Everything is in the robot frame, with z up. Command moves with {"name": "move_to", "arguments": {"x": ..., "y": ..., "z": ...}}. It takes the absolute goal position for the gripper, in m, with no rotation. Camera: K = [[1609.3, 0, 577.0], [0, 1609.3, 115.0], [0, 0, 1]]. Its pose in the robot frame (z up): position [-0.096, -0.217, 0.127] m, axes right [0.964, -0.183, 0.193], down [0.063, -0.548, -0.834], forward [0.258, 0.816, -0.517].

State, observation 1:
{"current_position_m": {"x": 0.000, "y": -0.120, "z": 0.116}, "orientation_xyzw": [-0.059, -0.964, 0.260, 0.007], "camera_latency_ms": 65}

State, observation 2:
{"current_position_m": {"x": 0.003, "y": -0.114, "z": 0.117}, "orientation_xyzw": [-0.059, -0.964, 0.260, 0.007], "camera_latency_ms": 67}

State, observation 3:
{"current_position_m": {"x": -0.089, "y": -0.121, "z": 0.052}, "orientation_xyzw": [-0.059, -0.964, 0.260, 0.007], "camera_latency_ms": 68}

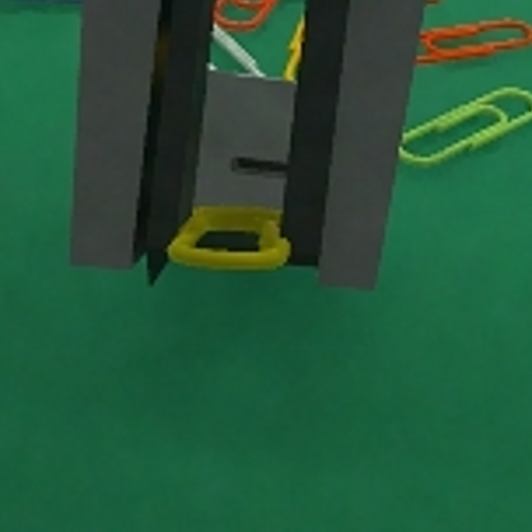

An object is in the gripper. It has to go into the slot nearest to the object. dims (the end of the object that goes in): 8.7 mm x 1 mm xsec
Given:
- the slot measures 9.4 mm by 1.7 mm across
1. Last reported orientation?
[-0.059, -0.964, 0.260, 0.007]
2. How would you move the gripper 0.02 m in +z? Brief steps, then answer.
Now at {"x": -0.089, "y": -0.121, "z": 0.052}
Move by {"x": 0.000, "y": 0.000, "z": 0.020}
x: -0.089 + 0.000 = -0.089
y: -0.121 + 0.000 = -0.121
z: 0.052 + 0.020 = 0.072
Answer: {"name": "move_to", "arguments": {"x": -0.089, "y": -0.121, "z": 0.072}}
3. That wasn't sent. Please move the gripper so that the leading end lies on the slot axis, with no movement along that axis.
{"name": "move_to", "arguments": {"x": -0.088, "y": -0.120, "z": 0.054}}
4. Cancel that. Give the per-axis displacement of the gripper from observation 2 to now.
{"x": -0.092, "y": -0.007, "z": -0.065}
